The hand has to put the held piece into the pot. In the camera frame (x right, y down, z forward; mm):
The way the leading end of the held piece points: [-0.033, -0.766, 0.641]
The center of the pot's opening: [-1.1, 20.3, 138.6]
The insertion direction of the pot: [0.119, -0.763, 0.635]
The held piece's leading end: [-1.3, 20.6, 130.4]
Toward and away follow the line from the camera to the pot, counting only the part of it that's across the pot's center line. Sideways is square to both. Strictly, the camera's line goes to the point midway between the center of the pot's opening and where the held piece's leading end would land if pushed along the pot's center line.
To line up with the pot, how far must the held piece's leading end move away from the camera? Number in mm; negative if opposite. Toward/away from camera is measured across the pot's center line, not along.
6.1

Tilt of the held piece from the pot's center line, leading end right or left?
Left

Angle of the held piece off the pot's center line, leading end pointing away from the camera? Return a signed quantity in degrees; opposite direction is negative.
1
